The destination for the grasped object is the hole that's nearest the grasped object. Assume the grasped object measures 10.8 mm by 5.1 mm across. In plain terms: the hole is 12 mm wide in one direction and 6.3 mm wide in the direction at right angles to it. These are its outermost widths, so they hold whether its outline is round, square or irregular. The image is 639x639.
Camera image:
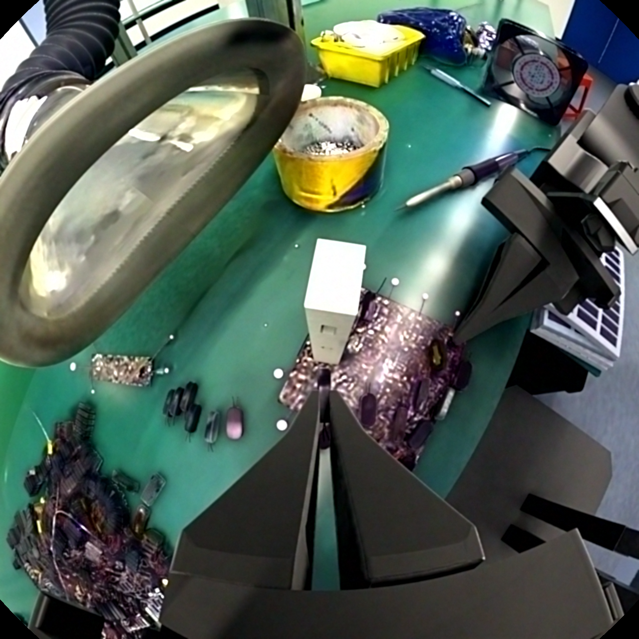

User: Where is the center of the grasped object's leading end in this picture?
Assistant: [324, 367]
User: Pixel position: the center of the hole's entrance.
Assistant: [328, 330]
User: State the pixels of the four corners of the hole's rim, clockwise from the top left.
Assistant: [319, 324], [337, 327], [335, 335], [320, 332]
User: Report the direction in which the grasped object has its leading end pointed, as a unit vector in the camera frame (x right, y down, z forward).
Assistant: [-0.01, -0.96, 0.29]
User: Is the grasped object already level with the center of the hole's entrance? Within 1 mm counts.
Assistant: no
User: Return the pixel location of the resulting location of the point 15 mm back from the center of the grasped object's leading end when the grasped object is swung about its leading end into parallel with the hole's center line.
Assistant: [317, 405]
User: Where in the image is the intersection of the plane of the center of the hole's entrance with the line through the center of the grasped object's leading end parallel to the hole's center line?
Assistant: [329, 335]
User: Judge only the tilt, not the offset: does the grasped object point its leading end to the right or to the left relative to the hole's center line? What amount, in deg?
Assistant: left, 10°
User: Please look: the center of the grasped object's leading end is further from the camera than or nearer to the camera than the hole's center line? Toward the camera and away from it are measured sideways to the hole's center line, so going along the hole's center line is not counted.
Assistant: further
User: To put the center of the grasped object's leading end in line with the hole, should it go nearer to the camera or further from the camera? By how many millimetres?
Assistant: nearer, 8.2 mm
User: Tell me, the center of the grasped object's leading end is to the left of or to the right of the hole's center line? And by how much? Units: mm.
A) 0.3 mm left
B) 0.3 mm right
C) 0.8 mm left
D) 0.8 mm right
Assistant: D
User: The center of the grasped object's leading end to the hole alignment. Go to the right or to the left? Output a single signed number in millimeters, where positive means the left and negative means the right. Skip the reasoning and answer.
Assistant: 0.8
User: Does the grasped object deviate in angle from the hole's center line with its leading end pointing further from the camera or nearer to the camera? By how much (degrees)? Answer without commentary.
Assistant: 0°
